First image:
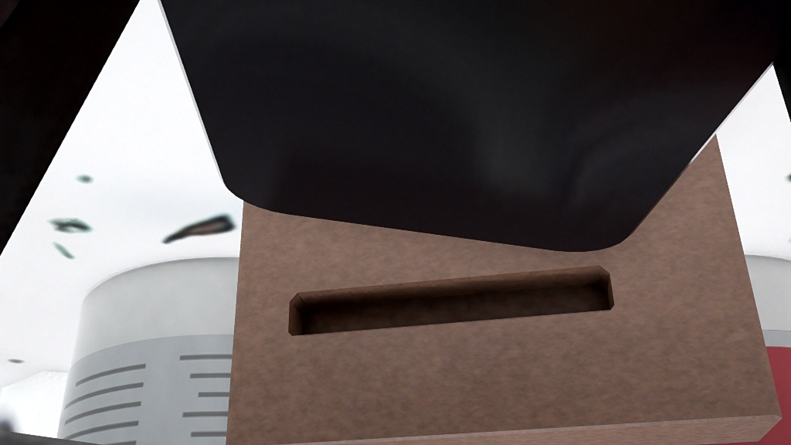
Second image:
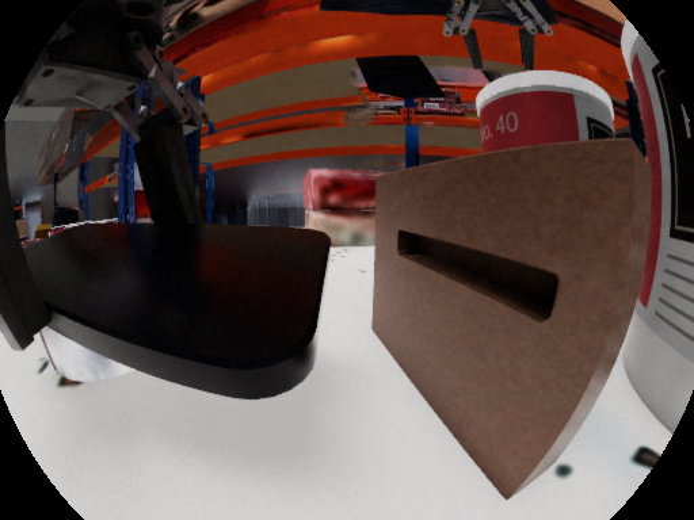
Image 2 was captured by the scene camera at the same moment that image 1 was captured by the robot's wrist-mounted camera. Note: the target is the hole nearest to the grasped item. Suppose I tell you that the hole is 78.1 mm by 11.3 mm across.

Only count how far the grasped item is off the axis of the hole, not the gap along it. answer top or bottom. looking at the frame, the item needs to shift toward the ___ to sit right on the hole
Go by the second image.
top
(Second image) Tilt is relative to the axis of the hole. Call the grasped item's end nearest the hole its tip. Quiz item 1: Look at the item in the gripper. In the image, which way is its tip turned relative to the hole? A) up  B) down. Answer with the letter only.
B
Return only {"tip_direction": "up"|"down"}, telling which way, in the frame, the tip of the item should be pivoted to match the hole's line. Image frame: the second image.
{"tip_direction": "up"}
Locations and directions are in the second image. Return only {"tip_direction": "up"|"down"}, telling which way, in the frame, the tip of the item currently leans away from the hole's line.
{"tip_direction": "down"}
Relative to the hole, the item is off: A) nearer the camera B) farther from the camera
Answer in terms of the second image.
B
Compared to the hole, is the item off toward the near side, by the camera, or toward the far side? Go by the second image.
Toward the far side, 2 mm.
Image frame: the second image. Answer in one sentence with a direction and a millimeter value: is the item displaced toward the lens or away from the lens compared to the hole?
It is displaced 2 mm away from the lens.
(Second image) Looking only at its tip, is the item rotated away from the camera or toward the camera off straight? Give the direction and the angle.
Toward the camera, 12°
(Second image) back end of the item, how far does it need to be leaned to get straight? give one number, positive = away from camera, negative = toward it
-12°
